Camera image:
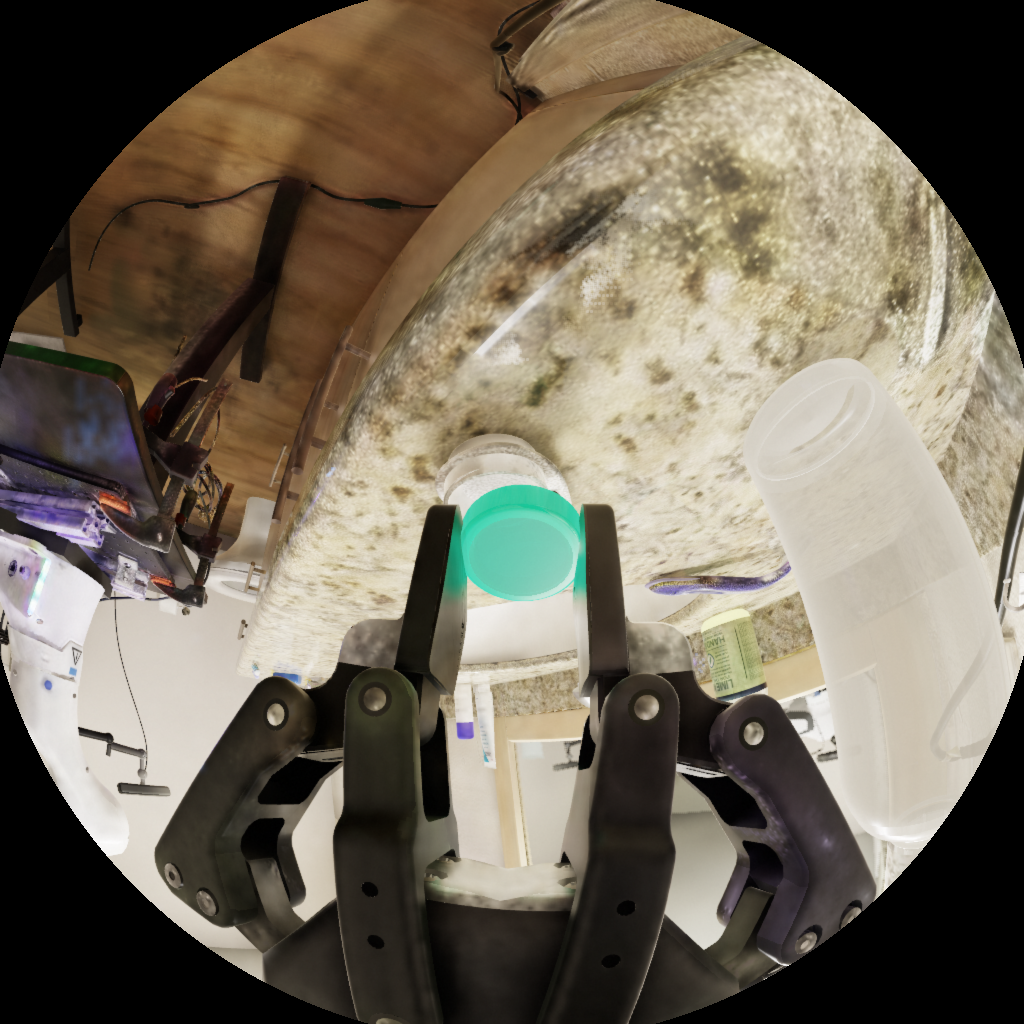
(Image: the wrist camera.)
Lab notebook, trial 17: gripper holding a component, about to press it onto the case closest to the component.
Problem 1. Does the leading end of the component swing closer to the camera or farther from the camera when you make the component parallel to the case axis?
Closer
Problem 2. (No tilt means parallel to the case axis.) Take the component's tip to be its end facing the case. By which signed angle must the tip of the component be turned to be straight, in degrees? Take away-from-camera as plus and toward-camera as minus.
-26°
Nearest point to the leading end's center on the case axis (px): x=500, y=538
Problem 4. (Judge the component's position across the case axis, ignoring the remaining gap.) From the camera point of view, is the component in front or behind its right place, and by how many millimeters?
Behind, 1.1 mm
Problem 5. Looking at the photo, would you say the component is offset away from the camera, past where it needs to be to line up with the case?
Yes
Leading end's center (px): x=522, y=537
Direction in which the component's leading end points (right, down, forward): [0.06, -0.56, 0.83]
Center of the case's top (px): x=496, y=503
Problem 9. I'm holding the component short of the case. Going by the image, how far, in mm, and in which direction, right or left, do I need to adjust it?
5.6 mm, left
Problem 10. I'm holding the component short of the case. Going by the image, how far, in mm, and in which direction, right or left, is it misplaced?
5.6 mm, right
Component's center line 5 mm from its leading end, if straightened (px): x=524, y=555
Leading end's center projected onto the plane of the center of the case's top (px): x=517, y=503
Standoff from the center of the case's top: 10.2 mm
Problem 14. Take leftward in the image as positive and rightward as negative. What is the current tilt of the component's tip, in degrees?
-8°
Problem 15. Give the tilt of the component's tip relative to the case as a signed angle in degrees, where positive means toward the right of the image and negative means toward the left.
+8°
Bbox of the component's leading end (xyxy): [461, 483, 584, 581]
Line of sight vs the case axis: 58°
